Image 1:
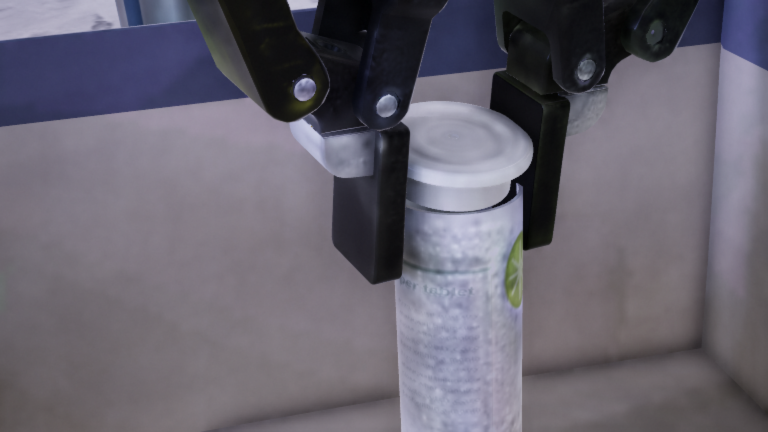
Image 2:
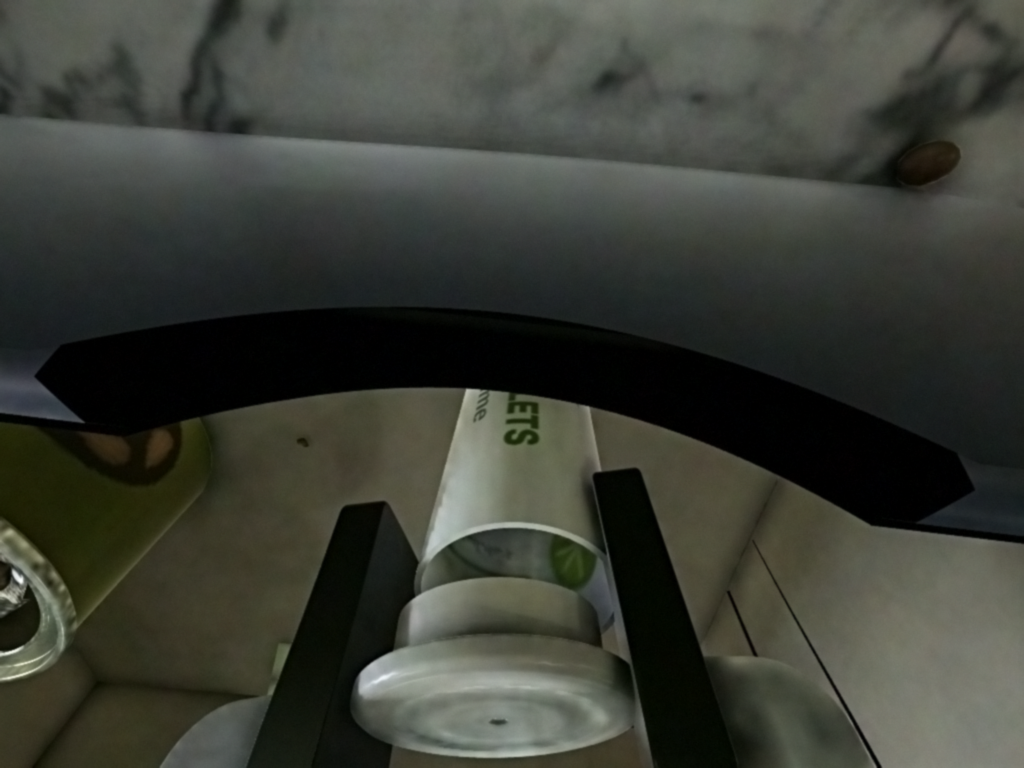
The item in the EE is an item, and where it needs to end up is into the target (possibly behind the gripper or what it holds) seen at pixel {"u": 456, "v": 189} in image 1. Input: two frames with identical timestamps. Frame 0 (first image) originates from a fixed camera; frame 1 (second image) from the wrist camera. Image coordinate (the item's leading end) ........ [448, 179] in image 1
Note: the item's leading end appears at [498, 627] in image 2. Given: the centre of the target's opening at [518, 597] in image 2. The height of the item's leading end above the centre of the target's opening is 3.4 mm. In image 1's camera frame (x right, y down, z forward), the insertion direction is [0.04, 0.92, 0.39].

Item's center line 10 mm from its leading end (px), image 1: [453, 139]
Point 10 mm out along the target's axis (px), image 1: [455, 147]
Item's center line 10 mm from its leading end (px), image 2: [498, 713]
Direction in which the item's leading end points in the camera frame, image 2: [-0.02, -0.64, 0.77]
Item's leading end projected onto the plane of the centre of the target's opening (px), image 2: [500, 604]
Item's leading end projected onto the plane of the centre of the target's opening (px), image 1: [449, 193]
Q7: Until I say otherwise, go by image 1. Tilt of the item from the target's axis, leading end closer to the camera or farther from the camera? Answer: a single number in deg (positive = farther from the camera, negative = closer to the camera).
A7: 8
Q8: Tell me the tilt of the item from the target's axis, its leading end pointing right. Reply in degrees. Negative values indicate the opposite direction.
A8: -7
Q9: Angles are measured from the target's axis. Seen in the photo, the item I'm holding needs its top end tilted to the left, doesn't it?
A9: Yes
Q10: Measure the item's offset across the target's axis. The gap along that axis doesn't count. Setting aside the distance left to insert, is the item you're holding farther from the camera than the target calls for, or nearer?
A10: Nearer
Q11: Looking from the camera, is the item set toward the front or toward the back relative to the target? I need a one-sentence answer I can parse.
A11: It is set toward the front.
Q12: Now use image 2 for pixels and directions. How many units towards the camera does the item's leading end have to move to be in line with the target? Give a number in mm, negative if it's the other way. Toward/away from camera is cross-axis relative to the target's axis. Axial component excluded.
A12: 1.9
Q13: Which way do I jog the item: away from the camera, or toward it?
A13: toward
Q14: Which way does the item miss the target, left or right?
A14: left
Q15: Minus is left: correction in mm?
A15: 2.4 mm
